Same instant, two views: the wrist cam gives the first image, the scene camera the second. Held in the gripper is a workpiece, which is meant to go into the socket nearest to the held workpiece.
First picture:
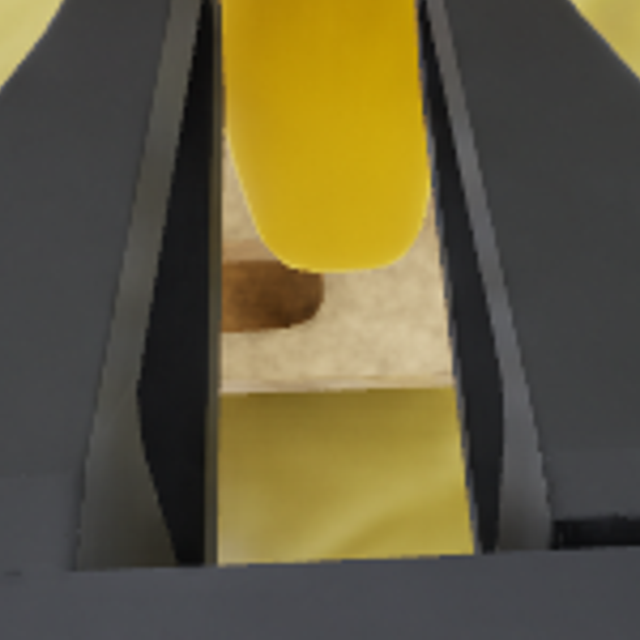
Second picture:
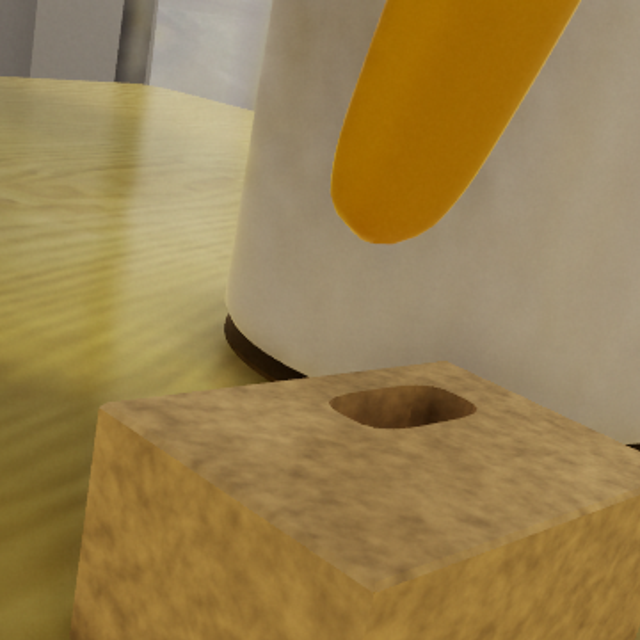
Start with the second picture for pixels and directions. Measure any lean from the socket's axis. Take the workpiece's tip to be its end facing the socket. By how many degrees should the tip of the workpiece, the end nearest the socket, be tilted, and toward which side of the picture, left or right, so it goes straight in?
14° to the right
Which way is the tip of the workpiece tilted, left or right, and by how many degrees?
Left, 14 degrees
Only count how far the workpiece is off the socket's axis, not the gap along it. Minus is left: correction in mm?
8.3 mm
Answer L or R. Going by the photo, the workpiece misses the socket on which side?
L
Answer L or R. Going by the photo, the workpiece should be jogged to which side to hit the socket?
R
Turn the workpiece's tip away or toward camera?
toward
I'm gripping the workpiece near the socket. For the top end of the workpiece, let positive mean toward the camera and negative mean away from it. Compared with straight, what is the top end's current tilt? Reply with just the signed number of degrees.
11
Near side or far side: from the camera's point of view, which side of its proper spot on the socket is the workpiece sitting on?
Near side
